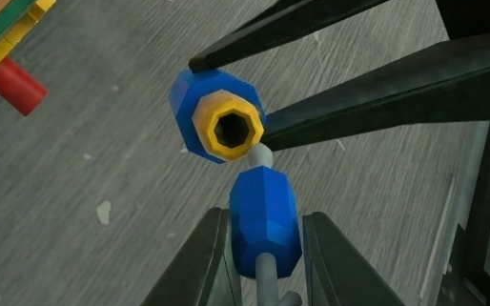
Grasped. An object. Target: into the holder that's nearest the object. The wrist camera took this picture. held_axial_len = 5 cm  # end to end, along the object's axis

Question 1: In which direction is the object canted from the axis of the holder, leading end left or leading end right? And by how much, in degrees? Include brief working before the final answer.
Leading end at [258, 146]
30 mm back along its center line: [264, 240]
If it were straight, that would be at [291, 190]
The difference has a component of 25.4 px left
At about 7.39 px/mm, that's 25.4 / 7.39 = 3.4 mm
Its rear end leans asin(3.4 / 30) = 7° that way, so its leading end points right
Final answer: Right, 7°

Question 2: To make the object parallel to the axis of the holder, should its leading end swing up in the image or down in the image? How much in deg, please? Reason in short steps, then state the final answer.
Leading end at [258, 146]
30 mm back along its center line: [264, 240]
If it were straight, that would be at [291, 190]
The difference has a component of 51.6 px down in the image
At about 7.36 px/mm, that's 51.6 / 7.36 = 7.0 mm
Its rear end leans asin(7.0 / 30) = 13° that way, so its leading end points up in the image
Final answer: Down, 13°

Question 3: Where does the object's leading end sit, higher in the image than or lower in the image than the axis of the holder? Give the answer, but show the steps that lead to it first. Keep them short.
Leading end at [258, 146], holder at [232, 131]
Gap along the axis ≈ 1.3 mm
Pushed straight in, it lands at [257, 145]
Its miss has a component of 14.1 px down in the image
Scale that way ≈ 5.65 px/mm
Offset = 14.1 / 5.65 = 2.5 mm
Final answer: Lower

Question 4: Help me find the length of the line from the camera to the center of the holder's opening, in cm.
12.9 cm

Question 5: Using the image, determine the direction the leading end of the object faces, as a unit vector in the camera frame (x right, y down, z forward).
[0.05, -0.28, 0.96]

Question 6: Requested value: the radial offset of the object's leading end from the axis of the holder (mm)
5.1 mm
